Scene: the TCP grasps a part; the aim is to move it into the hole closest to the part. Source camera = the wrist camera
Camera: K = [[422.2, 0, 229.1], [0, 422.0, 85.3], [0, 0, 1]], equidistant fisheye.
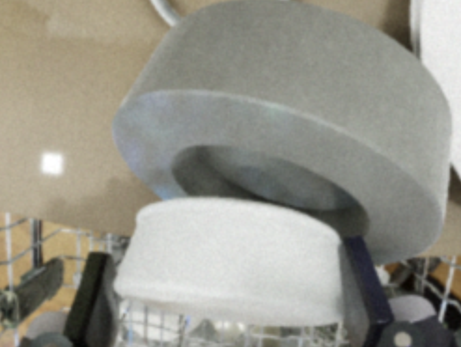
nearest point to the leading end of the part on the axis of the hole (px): (254, 237)
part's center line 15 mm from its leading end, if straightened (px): (222, 271)
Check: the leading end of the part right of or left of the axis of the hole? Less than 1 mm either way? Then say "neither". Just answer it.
left
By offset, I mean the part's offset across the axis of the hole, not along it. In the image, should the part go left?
No
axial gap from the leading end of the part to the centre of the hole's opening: 13.0 mm
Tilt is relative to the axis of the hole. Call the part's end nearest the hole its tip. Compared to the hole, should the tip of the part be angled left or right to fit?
Right.
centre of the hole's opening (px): (266, 204)
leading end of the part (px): (238, 231)
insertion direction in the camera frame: [0.36, -0.75, 0.56]
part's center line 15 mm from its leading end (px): (232, 274)
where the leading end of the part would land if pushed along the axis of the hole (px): (251, 199)
